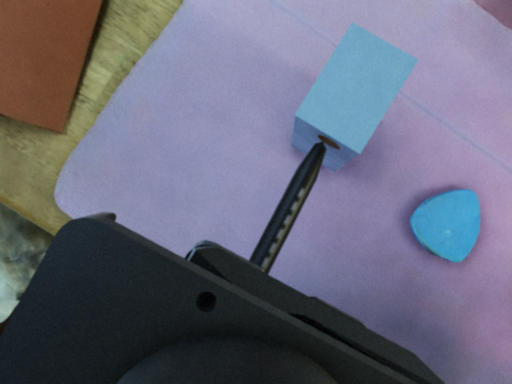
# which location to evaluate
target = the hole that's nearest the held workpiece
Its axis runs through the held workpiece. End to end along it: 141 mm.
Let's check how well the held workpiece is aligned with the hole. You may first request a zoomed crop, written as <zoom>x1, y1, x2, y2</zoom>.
<zoom>260, 120, 360, 220</zoom>
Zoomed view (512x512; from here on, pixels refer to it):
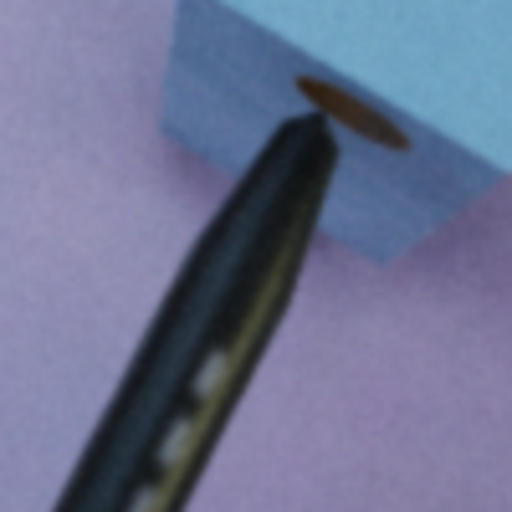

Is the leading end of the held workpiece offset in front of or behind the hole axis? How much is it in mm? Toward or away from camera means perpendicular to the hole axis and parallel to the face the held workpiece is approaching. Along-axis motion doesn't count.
Unclear from this view: somewhere between 5.0 mm in front and 5.0 mm behind. I'd look again from closer, or from another side.

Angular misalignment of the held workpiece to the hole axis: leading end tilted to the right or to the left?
left

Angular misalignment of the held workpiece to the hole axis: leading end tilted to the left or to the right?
left
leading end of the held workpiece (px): (324, 109)
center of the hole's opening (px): (352, 113)
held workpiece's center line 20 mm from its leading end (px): (223, 305)
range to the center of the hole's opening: 18.8 cm
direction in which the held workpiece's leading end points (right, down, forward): [0.46, -0.88, 0.09]
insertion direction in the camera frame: [0.53, -0.85, 0.01]
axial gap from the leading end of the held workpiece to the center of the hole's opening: 1.4 mm
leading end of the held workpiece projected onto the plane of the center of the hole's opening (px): (332, 96)
